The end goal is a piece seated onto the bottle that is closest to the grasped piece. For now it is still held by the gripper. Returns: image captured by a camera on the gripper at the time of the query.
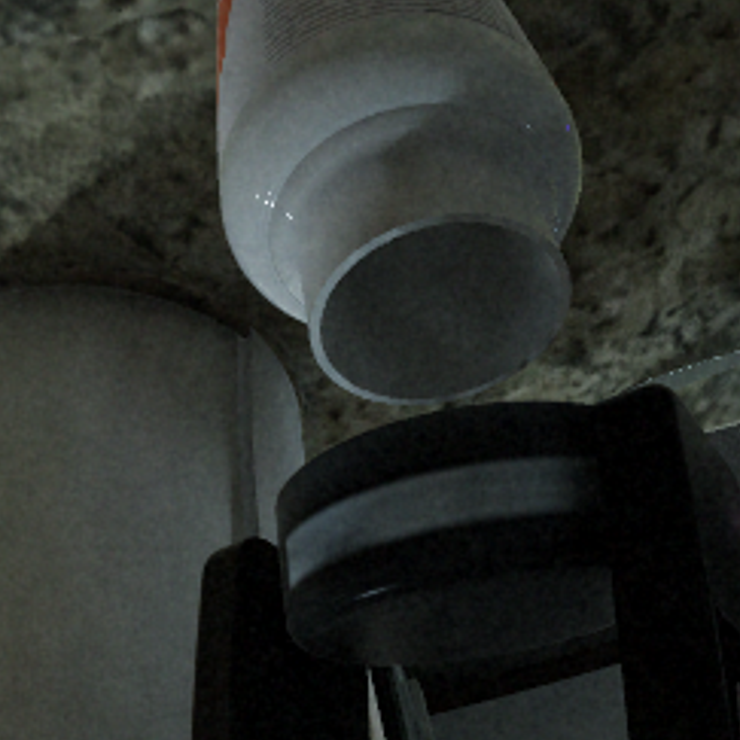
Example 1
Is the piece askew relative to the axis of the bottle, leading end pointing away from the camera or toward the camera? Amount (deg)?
toward, 10°
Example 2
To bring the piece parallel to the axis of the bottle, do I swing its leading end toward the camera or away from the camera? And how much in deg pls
away, 10°
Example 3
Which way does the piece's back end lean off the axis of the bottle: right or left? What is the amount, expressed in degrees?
left, 6°
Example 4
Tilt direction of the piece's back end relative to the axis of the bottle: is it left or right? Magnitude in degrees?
left, 6°
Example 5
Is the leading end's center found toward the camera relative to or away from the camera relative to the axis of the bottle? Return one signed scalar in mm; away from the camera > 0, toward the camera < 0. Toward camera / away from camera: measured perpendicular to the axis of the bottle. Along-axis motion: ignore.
2
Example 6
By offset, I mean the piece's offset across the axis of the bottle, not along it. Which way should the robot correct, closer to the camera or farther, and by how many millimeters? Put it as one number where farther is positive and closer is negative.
-2 mm
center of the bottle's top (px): (443, 319)
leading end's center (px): (470, 490)
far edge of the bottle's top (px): (465, 397)
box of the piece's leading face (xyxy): [275, 396, 660, 554]
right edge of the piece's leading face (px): (659, 453)
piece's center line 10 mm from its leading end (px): (486, 582)
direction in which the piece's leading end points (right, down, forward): [-0.18, -0.89, 0.41]
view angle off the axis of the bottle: 47°
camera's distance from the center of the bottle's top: 10.1 cm
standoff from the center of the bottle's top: 23 mm
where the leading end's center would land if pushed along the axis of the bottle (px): (424, 334)
